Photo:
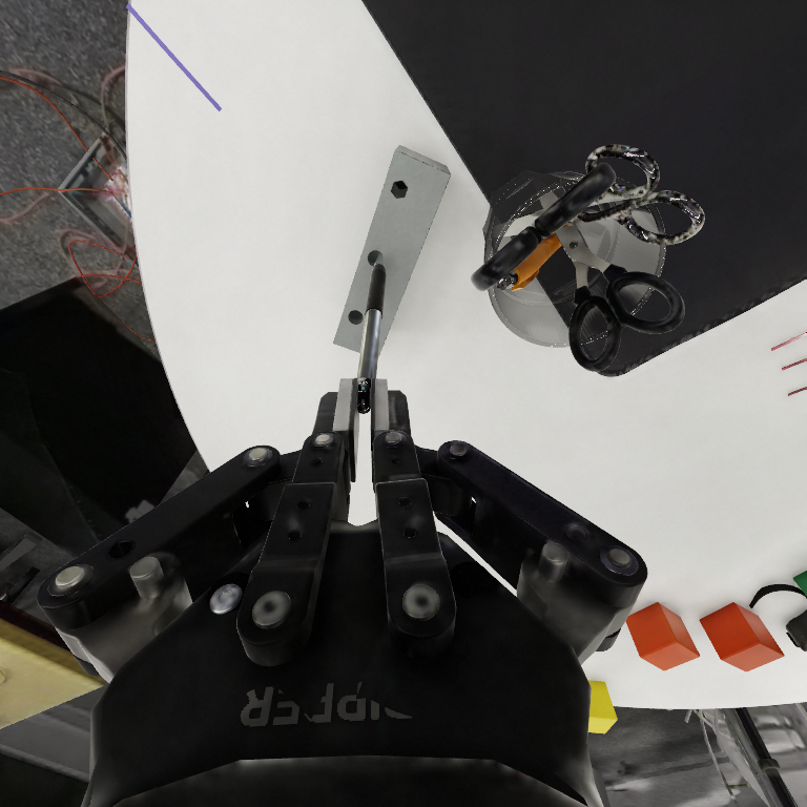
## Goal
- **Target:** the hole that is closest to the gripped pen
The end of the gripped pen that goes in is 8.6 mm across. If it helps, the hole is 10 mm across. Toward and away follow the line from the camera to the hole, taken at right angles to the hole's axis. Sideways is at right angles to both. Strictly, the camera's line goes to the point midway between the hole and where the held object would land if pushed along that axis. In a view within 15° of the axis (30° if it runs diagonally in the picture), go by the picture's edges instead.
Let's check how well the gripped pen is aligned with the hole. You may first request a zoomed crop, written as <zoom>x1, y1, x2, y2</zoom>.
<zoom>310, 190, 420, 300</zoom>
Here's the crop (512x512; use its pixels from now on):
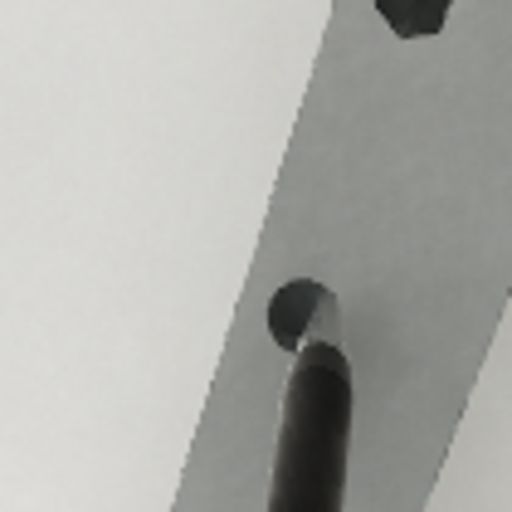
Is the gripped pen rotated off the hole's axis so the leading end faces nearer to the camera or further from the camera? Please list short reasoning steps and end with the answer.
Leading end at [329, 298]
30 mm back along its center line: [316, 409]
If it were straight, that would be at [307, 365]
The difference has a component of 38.5 px further from the camera
At about 8.45 px/mm, that's 38.5 / 8.45 = 4.6 mm
Its back end leans asin(4.6 / 30) = 9° that way, so its leading end points nearer to the camera
So: Nearer
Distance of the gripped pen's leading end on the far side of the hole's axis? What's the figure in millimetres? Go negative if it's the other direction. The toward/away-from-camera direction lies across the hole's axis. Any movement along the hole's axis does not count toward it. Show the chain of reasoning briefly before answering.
Leading end at [329, 298], hole at [305, 318]
Gap along the axis ≈ 3.9 mm
Pushed straight in, it lands at [331, 290]
Its miss has a component of 35.7 px nearer to the camera
Scale that way ≈ 7.71 px/mm
Offset = 35.7 / 7.71 = 4.6 mm
So: -4.6
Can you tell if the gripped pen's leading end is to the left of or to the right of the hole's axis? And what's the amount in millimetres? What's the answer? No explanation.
Right, 2.1 mm
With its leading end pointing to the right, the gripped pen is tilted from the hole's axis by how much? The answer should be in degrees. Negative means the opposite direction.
-5
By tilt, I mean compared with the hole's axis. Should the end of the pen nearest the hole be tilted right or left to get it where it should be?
right
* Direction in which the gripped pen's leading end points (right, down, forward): [0.01, -0.69, 0.73]
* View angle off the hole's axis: 16 degrees
